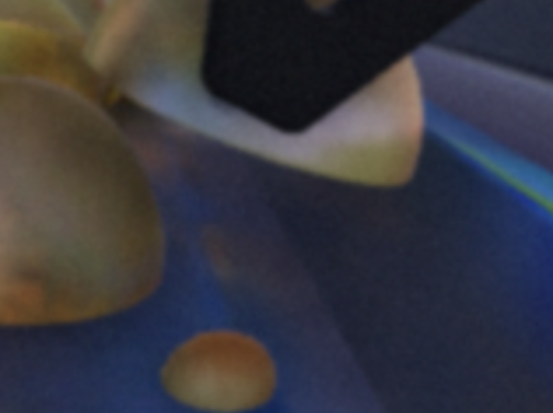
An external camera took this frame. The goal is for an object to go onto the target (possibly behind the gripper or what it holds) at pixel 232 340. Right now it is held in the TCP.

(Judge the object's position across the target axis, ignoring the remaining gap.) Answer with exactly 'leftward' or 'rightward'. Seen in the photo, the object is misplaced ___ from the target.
leftward
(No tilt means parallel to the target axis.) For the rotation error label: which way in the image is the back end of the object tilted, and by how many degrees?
Right, 5°
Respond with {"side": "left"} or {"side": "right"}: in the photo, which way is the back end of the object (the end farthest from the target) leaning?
{"side": "right"}
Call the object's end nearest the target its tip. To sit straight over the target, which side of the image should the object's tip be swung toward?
Right
